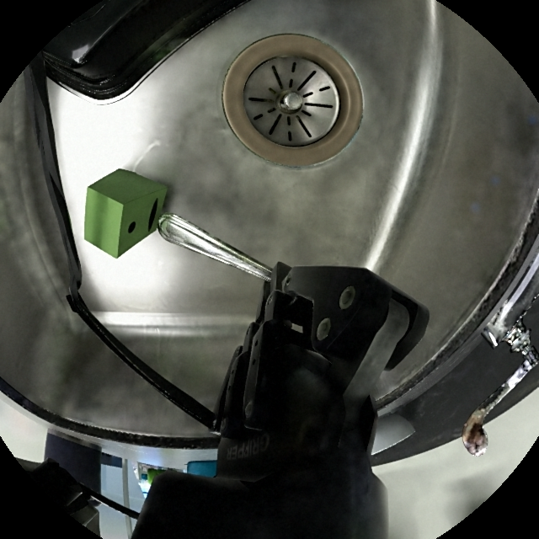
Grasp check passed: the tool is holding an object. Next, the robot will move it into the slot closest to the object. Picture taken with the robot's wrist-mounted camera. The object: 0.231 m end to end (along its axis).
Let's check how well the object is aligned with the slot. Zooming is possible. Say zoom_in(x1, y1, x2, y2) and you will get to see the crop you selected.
zoom_in(120, 170, 250, 300)
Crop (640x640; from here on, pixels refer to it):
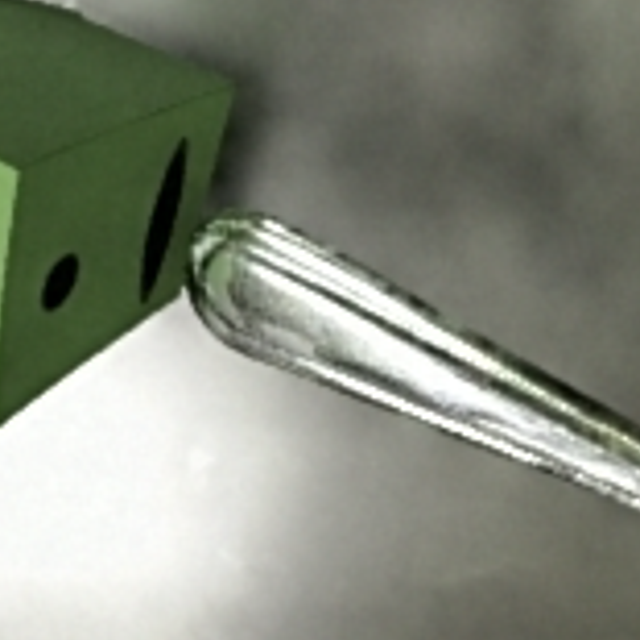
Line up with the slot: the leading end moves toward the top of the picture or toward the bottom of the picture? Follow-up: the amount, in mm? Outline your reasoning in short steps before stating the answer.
Leading end at (188, 251), slot at (162, 223)
Gap along the axis ≈ 6.0 mm
Pushed straight in, it lands at (156, 235)
Its miss has a component of 13.5 px toward the bottom of the picture
Scale that way ≈ 6.87 px/mm
Offset = 13.5 / 6.87 = 2.0 mm
=> 2.0 mm up
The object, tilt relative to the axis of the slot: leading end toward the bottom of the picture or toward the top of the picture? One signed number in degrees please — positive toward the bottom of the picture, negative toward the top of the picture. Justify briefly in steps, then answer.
Leading end at (188, 251)
50 mm back along its center line: (485, 397)
If it were straight, that would be at (486, 396)
The difference has a component of 2.0 px toward the bottom of the picture
At about 7.19 px/mm, that's 2.0 / 7.19 = 0.3 mm
Its back end leans asin(0.3 / 50) = 0° that way
=> 0
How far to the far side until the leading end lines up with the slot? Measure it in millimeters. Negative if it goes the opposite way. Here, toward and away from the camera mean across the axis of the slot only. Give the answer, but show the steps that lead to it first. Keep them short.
Leading end at (188, 251), slot at (162, 223)
Gap along the axis ≈ 6.0 mm
Pushed straight in, it lands at (156, 235)
Its miss has a component of 0.4 px to the near side
Scale that way ≈ 2.73 px/mm
Offset = 0.4 / 2.73 = 0.1 mm
=> 0.1
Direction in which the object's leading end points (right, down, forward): [-0.89, -0.43, -0.15]
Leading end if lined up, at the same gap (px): (194, 239)
